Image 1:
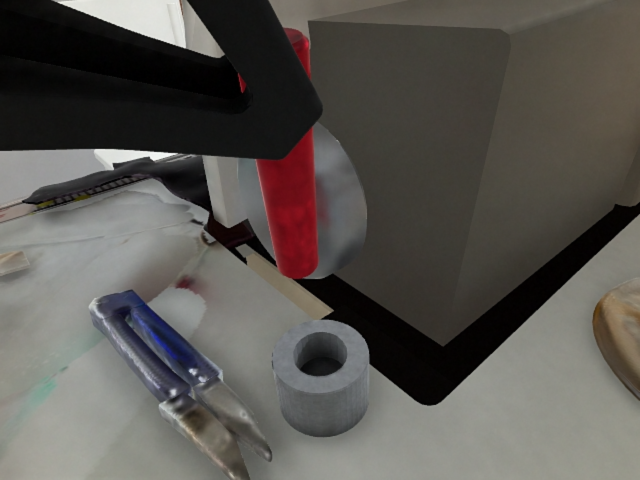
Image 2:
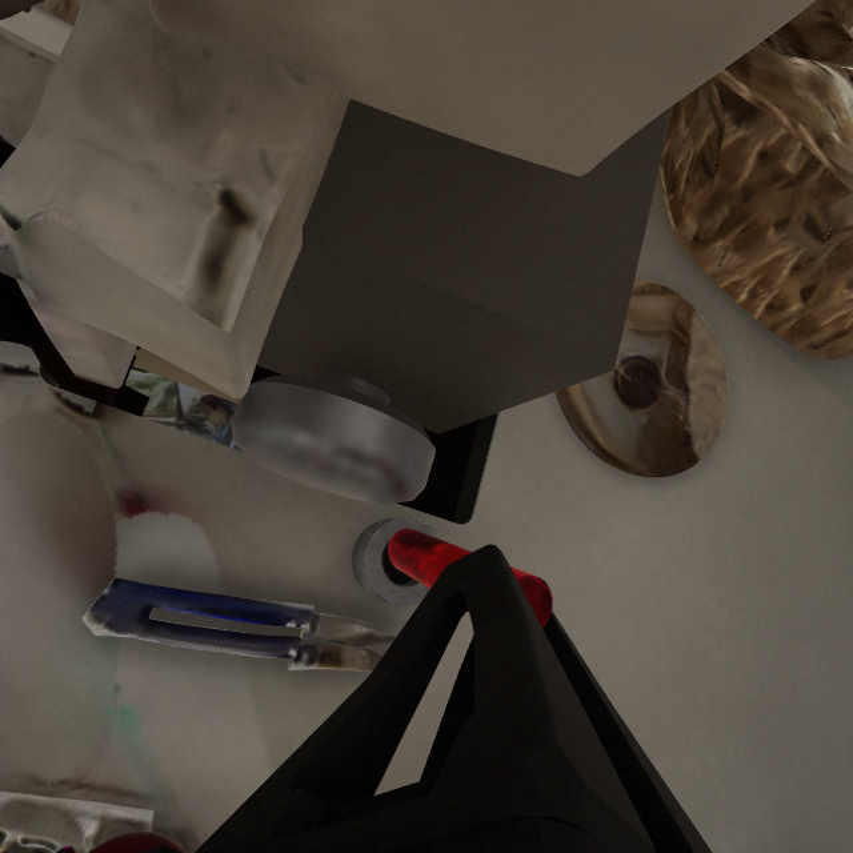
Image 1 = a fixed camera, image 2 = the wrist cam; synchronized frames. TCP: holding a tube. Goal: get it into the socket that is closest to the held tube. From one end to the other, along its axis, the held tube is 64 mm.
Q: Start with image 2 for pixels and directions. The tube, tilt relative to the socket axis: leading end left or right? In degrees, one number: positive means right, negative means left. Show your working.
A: Leading end at [406, 549]
20 mm back along its center line: [433, 561]
If it were straight, that would be at [426, 550]
The difference has a component of 7.8 px right
At about 3.46 px/mm, that's 7.8 / 3.46 = 2.3 mm
Its back end leans asin(2.3 / 20) = 7° that way, so its leading end points left
So: -7
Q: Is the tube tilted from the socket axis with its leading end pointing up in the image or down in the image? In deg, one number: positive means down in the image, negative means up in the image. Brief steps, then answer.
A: Leading end at [406, 549]
20 mm back along its center line: [433, 561]
If it were straight, that would be at [426, 550]
The difference has a component of 11.5 px down in the image
At about 3.72 px/mm, that's 11.5 / 3.72 = 3.1 mm
Its back end leans asin(3.1 / 20) = 9° that way, so its leading end points up in the image
So: -9
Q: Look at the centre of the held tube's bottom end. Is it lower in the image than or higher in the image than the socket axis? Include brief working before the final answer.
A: Leading end at [406, 549], socket at [405, 560]
Gap along the axis ≈ 29.9 mm
Pushed straight in, it lands at [383, 548]
Its miss has a component of 12.0 px up in the image
Scale that way ≈ 2.9 px/mm
Offset = 12.0 / 2.9 = 4.1 mm
So: higher
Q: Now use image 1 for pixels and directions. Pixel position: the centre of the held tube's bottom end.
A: [297, 261]
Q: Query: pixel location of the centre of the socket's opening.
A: [320, 352]
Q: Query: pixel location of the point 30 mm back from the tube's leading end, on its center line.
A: [286, 177]
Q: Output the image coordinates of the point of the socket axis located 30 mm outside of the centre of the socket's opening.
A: [313, 277]
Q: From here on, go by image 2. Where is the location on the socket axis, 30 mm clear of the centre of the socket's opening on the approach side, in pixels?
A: [432, 563]
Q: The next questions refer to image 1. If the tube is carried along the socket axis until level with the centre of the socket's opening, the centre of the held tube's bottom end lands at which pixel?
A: [306, 335]
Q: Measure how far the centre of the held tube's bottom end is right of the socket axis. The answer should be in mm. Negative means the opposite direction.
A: -3.9
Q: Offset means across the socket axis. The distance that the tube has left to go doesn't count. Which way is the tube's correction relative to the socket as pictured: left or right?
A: Right
